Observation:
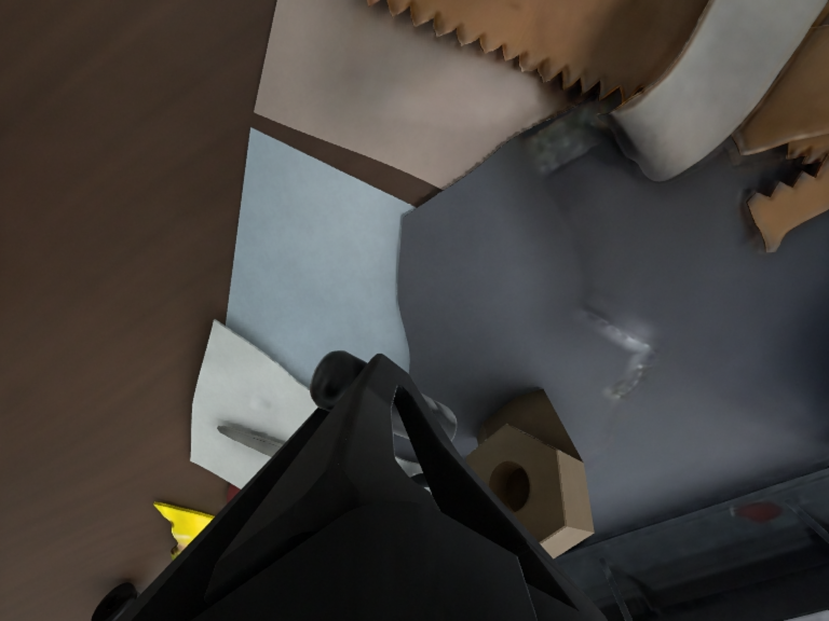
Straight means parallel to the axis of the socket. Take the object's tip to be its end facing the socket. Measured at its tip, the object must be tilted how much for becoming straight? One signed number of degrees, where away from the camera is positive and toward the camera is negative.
-4°
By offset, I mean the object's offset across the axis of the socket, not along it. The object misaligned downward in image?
No
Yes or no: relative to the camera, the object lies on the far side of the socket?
Yes
